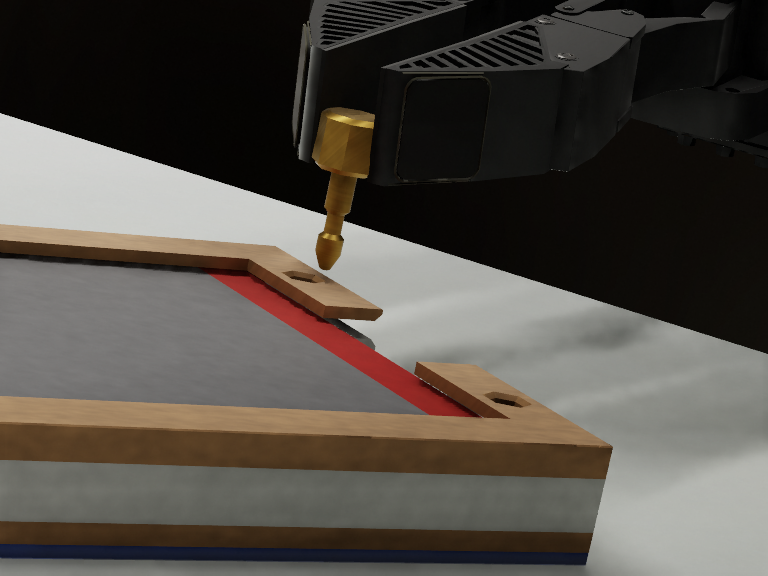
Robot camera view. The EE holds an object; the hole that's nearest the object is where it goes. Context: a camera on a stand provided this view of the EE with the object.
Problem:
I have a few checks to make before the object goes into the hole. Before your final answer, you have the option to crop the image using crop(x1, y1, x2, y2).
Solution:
crop(220, 140, 400, 320)
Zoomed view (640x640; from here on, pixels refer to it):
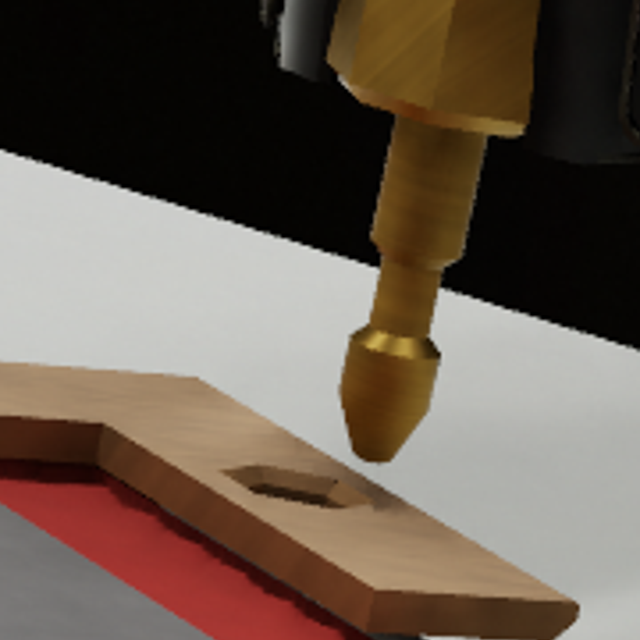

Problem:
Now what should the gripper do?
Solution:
Shift the object 4 mm to the left and 2 mm nearer to the camera. Then guide it straight in.
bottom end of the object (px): (371, 459)
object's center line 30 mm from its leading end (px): (466, 9)
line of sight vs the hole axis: 78 deg
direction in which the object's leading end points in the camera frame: [-0.21, 0.95, 0.22]
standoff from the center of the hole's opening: 2 mm
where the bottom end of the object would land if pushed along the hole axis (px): (364, 493)
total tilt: 1 deg
